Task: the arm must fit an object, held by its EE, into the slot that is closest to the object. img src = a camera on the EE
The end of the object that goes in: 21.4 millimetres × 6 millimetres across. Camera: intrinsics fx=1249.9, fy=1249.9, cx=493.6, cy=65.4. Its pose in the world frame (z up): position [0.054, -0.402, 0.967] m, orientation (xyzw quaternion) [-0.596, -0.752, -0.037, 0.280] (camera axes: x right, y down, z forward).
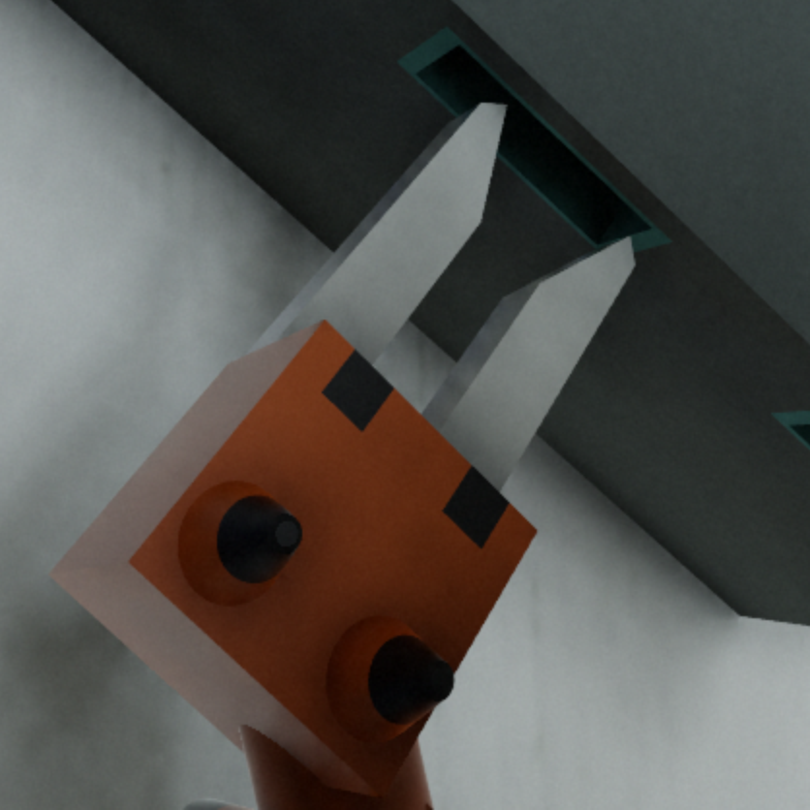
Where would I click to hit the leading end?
(550, 180)
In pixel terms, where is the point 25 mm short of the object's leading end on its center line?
(405, 379)
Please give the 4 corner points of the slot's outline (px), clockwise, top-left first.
(415, 73), (459, 44), (652, 228), (597, 245)
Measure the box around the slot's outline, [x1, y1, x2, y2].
[415, 44, 652, 245]
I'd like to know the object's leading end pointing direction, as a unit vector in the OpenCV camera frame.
[0.50, -0.59, 0.63]
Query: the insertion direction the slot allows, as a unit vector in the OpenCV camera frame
[0.53, -0.68, 0.51]
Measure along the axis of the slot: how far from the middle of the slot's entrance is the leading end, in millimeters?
1.3 mm
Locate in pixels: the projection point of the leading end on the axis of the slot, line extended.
(525, 159)
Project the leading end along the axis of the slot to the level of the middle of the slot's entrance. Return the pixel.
(557, 170)
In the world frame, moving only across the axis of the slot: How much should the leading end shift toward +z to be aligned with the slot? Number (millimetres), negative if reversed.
-0.5
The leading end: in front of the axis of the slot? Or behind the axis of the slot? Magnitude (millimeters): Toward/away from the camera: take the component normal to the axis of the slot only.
Behind, 0.3 mm
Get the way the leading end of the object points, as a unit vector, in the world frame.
[-0.85, 0.51, -0.13]
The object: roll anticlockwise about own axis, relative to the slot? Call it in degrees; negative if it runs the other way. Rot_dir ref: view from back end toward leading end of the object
-1
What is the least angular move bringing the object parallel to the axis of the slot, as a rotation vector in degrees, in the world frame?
[3, 7, 3]
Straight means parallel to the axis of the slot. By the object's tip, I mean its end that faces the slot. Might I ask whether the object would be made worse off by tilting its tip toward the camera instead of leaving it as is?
No
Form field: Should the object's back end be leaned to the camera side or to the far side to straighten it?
The back end should be leaned 8° to the far side.
